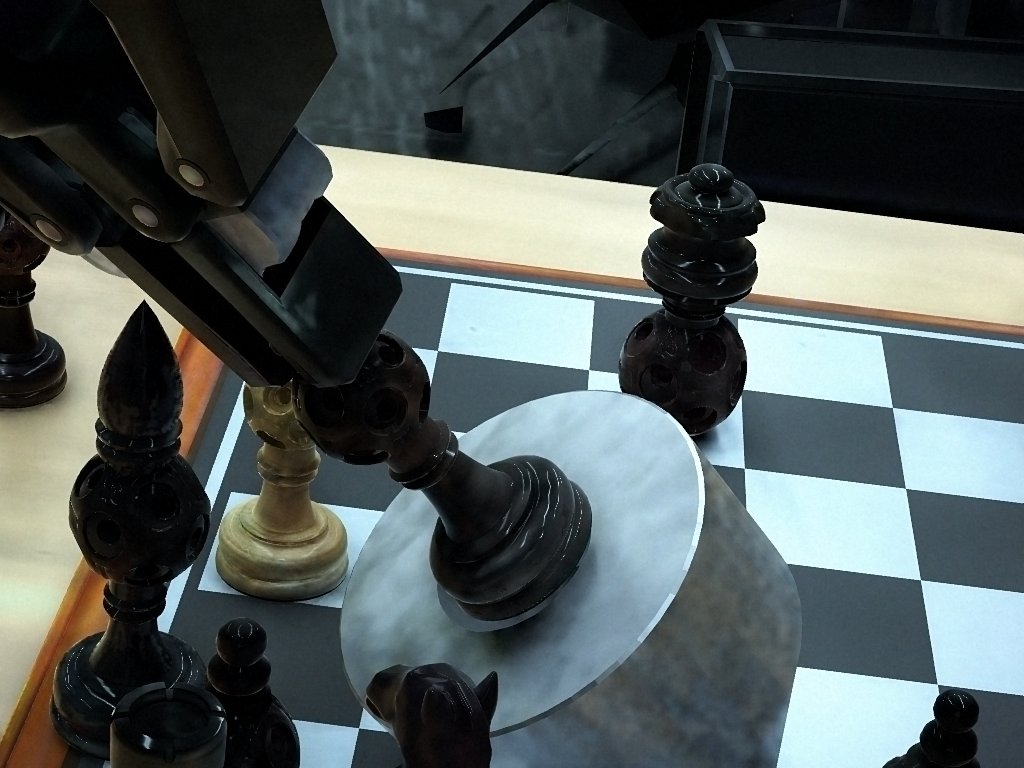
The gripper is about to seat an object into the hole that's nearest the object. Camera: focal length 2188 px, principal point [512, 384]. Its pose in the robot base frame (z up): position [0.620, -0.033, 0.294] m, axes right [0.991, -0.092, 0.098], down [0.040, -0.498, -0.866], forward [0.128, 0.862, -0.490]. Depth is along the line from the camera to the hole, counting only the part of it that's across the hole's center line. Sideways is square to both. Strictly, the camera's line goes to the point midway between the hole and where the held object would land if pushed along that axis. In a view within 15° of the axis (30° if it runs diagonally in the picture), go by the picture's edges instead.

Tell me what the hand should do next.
Tilt the object's rear end 3.1° right and 5.1° towards the camera, pivoting on its leading end. Shift the object 1.8 mm left and 7.6 mm away from the camera. Then guide it straight in.

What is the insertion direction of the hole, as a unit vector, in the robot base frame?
[0.61, 0.17, -0.78]

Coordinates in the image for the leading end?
[525, 552]

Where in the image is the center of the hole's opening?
[513, 555]

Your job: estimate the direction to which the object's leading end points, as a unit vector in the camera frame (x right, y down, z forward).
[0.59, 0.61, 0.54]

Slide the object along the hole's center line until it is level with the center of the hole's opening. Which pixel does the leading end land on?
[541, 570]
